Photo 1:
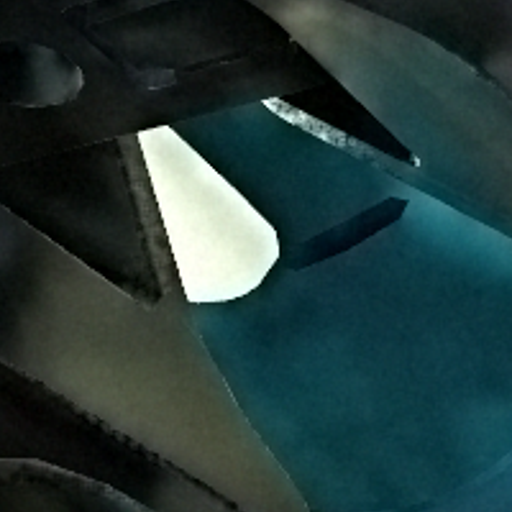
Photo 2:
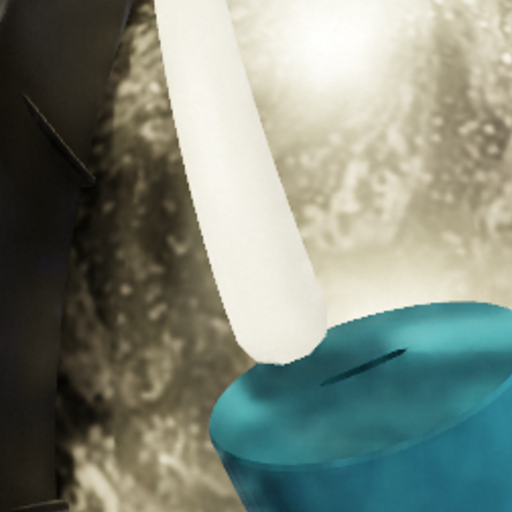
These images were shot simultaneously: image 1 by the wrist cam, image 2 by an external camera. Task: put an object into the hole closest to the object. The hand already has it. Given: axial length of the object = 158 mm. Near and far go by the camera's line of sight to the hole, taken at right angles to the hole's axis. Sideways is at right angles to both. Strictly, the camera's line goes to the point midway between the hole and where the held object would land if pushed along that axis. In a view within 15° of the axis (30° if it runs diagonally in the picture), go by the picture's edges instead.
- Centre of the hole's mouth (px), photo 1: (344, 236)
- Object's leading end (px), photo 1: (243, 287)
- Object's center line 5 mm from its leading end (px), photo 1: (213, 259)
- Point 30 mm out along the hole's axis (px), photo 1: (184, 120)
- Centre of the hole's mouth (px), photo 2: (365, 367)
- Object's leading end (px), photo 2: (297, 359)
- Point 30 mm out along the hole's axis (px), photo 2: (300, 155)
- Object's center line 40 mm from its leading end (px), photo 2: (199, 73)
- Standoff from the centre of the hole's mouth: 6 mm
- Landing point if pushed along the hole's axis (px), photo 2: (312, 398)
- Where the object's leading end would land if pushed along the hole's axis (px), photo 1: (273, 305)
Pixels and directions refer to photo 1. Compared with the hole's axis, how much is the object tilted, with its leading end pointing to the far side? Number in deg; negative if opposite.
-13
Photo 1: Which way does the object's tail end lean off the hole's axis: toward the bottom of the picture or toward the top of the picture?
Up
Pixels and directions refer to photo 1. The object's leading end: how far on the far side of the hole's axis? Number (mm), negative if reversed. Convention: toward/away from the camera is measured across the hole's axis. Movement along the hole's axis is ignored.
3
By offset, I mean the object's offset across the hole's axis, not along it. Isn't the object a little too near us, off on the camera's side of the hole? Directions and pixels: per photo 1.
No
